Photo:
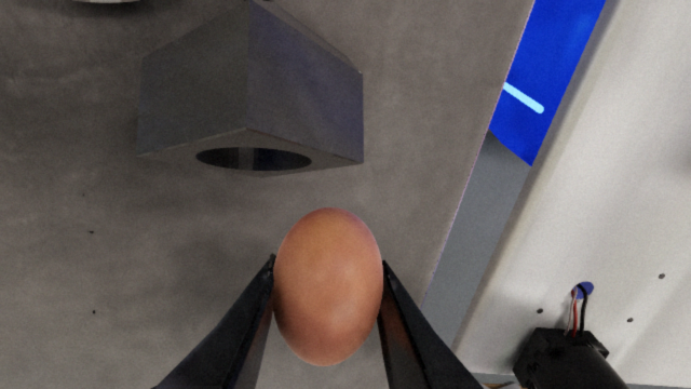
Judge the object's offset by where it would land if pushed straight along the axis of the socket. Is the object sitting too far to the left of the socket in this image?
No
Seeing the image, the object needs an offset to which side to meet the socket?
The left
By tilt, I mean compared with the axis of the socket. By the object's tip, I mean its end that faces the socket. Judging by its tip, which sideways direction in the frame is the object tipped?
Right
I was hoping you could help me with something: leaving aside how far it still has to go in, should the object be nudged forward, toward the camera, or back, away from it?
back
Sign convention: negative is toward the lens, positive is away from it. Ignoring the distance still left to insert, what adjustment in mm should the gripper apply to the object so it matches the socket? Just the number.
6.6
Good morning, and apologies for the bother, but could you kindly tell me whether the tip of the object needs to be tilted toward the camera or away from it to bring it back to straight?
Away
